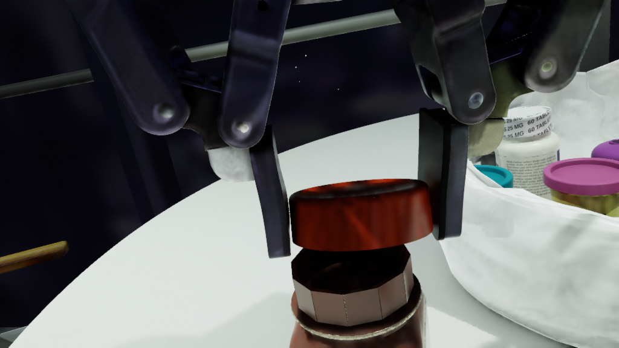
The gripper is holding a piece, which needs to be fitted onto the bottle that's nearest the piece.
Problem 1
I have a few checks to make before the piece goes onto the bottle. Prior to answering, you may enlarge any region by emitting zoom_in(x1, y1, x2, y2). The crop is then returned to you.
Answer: zoom_in(290, 88, 550, 348)
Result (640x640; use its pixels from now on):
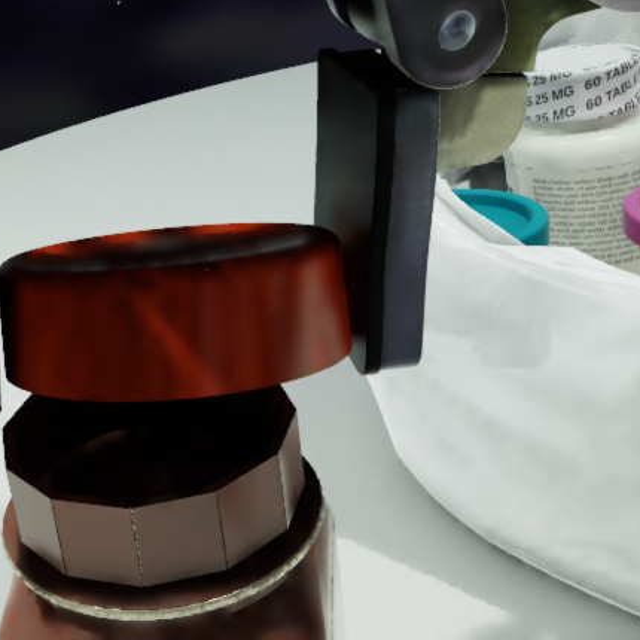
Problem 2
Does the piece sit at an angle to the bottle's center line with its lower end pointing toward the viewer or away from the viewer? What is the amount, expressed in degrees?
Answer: Toward, 13°
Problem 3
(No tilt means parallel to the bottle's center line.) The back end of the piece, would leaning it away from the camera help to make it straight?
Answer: No
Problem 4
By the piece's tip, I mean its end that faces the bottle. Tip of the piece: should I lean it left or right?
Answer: Right.
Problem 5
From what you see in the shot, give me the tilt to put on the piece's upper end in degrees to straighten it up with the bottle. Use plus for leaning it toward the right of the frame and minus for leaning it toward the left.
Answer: -4°
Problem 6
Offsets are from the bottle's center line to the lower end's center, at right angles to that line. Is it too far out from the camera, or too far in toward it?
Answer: Too far out from the camera, 3 mm.
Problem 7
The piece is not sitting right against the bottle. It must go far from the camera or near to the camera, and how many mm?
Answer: Near to the camera, by 3 mm.
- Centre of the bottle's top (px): (144, 417)
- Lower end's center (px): (175, 356)
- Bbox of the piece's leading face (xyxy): [5, 319, 351, 405]
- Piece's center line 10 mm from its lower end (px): (168, 279)
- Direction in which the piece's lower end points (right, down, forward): [0.10, 0.99, 0.09]
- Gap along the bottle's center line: 7 mm
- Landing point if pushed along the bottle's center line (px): (182, 401)
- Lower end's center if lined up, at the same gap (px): (136, 372)
